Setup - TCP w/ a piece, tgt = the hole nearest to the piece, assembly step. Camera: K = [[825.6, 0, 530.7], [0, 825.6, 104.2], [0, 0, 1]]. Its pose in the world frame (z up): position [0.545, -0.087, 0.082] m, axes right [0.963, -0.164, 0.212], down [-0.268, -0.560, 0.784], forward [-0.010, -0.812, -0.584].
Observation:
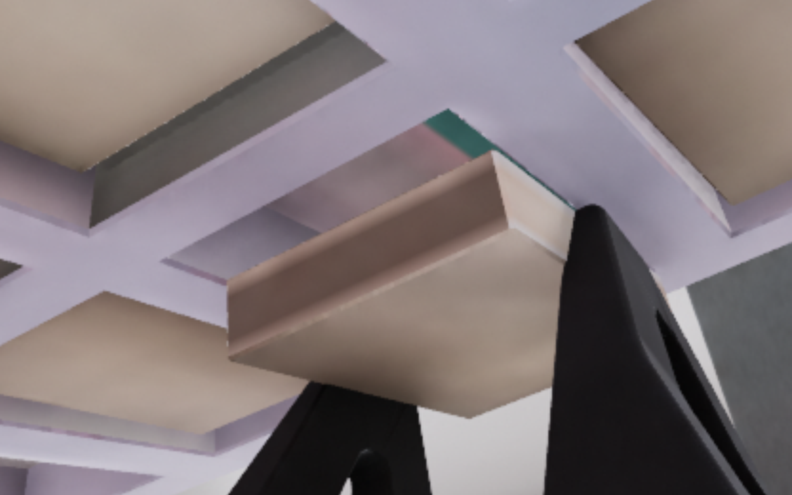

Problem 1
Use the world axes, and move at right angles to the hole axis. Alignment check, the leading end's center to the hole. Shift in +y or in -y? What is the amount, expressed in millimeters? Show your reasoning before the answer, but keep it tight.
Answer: Move right ≈ -3.7 mm, along [0.99, -0.16, 0.00]
Move away from the camera ≈ -2.1 mm, along [-0.16, -0.99, 0.00]
y: -3.7 × -0.16 + -2.1 × -0.99 = 2.7 mm
Final answer: +y, 2.7 mm
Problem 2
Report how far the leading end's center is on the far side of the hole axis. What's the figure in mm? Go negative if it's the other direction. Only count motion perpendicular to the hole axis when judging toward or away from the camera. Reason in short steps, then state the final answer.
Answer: Leading end at (472, 277), hole at (442, 265)
Gap along the axis ≈ 1.6 mm
Pushed straight in, it lands at (470, 266)
Its miss has a component of 6.9 px away from the camera
Scale that way ≈ 3.28 px/mm
Offset = 6.9 / 3.28 = 2.1 mm
Final answer: 2.1
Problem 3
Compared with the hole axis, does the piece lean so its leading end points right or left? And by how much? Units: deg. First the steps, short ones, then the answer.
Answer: Leading end at (472, 277)
10 mm back along its center line: (486, 348)
If it were straight, that would be at (485, 347)
The difference has a component of 0.8 px right
At about 7.78 px/mm, that's 0.8 / 7.78 = 0.1 mm
Its back end leans asin(0.1 / 10) = 1° that way, so its leading end points left
Final answer: left, 1°
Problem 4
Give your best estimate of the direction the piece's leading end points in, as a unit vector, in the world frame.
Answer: [-0.01, 0.03, -1.00]
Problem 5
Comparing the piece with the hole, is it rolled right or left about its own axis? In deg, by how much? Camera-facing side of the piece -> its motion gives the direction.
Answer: right, 1°
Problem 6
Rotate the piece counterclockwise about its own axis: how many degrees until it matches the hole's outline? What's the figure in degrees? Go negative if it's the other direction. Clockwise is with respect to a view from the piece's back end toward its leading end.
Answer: 1
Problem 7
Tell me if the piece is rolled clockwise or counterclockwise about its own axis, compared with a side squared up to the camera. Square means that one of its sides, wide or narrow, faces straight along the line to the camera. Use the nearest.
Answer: counterclockwise
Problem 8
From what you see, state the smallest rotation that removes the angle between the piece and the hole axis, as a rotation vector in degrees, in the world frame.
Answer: [-2, 0, 0]
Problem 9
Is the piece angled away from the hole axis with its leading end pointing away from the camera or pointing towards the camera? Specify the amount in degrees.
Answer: towards, 2°
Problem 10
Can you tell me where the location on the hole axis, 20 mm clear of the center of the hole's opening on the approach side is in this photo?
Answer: (467, 413)
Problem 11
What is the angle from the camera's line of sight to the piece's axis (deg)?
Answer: 66°
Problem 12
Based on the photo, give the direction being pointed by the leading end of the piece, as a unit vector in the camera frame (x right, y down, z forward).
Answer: [-0.22, -0.80, 0.56]
